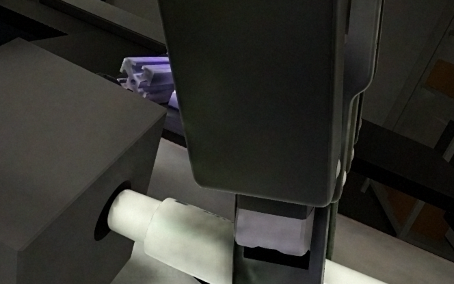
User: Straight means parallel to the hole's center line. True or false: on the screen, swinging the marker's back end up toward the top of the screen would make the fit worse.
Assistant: True
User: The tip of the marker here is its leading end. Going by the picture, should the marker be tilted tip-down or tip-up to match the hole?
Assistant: tip-up
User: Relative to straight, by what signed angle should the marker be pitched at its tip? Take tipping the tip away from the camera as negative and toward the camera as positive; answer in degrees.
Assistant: +7°
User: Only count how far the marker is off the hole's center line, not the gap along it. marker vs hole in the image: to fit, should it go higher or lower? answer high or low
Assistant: low
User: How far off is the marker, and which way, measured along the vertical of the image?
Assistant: 1.2 mm toward the top
